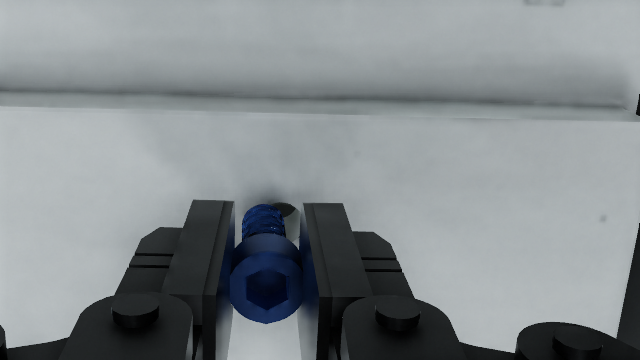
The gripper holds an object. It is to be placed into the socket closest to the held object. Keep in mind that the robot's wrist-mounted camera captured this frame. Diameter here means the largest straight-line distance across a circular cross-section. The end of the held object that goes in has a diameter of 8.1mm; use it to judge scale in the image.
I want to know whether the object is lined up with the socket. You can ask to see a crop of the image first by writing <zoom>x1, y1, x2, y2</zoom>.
<zoom>170, 170, 340, 340</zoom>
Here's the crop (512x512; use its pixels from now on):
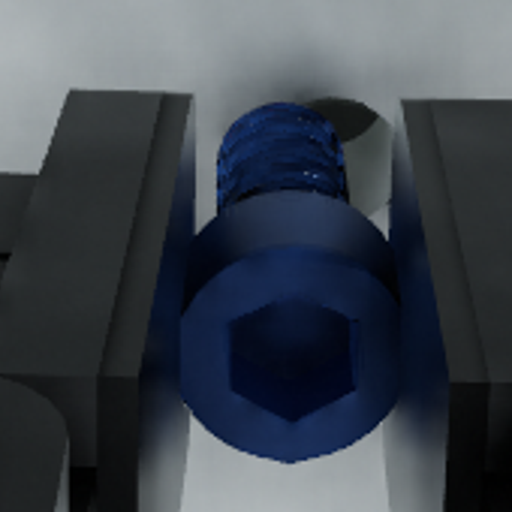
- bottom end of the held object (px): (280, 158)
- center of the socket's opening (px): (332, 163)
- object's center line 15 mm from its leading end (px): (286, 253)
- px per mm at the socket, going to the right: 15.2
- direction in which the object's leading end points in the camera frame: [-0.10, -0.32, 0.94]
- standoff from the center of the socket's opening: 2.3 mm
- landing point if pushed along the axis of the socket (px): (279, 145)
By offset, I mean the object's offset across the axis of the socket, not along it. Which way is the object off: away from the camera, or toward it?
toward
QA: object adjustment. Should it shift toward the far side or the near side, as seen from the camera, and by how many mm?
Far side, 1.6 mm
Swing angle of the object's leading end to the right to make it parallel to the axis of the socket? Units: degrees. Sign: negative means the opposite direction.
0.4
